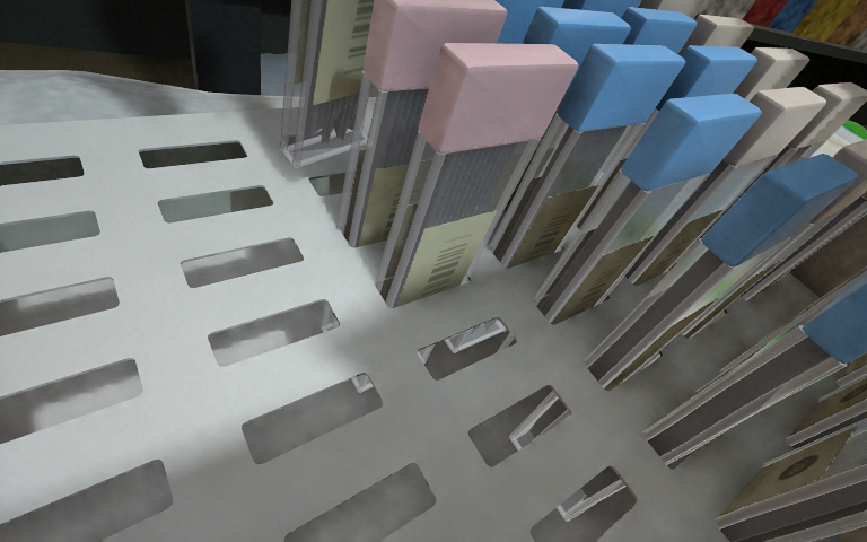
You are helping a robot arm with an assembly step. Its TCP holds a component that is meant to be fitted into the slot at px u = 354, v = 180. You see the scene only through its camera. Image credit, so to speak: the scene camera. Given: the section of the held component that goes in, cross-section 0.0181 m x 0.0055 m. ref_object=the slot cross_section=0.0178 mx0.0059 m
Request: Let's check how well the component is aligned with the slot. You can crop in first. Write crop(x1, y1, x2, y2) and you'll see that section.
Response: crop(170, 0, 440, 270)
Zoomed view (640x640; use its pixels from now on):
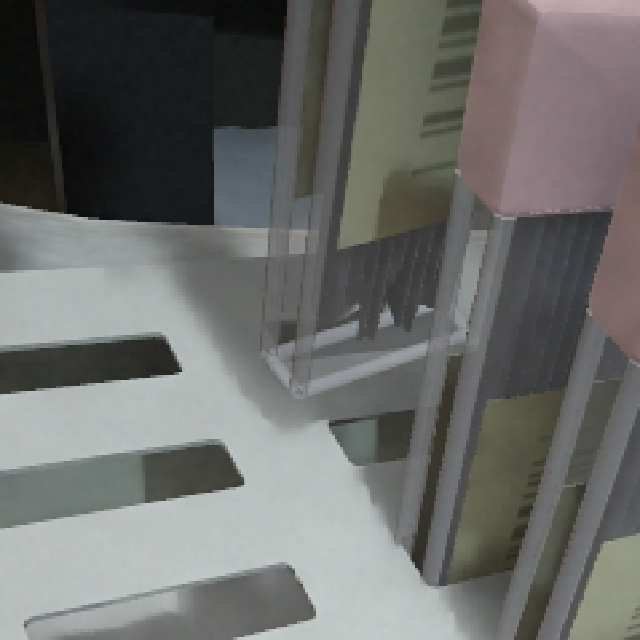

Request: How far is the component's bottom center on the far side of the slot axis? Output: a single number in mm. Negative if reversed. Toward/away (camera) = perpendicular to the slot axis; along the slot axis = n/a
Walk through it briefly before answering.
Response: Bottom at (374, 349), slot at (436, 429)
Gap along the axis ≈ 6.1 mm
Pushed straight in, it lands at (367, 409)
Its miss has a component of 6.5 px to the far side
Scale that way ≈ 7.26 px/mm
Offset = 6.5 / 7.26 = 0.9 mm
Answer: 0.9

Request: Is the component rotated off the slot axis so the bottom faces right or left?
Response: left

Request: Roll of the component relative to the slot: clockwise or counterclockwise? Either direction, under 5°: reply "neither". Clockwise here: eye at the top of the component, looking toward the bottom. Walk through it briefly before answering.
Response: Across its bottom, its midline runs from (275, 382) to (462, 319)
Matched to the slot, that would run from (264, 364) to (473, 335)
So it's rolled about 12° counterclockwise
Answer: counterclockwise

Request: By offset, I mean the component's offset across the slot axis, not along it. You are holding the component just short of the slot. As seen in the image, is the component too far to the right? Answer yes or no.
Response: No

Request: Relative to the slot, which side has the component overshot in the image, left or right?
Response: Left

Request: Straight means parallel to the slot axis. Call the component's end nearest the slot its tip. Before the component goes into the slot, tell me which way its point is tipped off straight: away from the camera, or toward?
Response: Away

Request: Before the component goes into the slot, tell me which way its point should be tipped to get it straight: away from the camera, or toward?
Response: Toward
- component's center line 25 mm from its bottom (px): (430, 61)
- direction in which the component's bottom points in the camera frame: [-0.33, 0.50, 0.80]
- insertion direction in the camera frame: [-0.27, 0.64, 0.72]
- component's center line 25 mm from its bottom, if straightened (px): (414, 22)
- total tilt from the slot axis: 10°
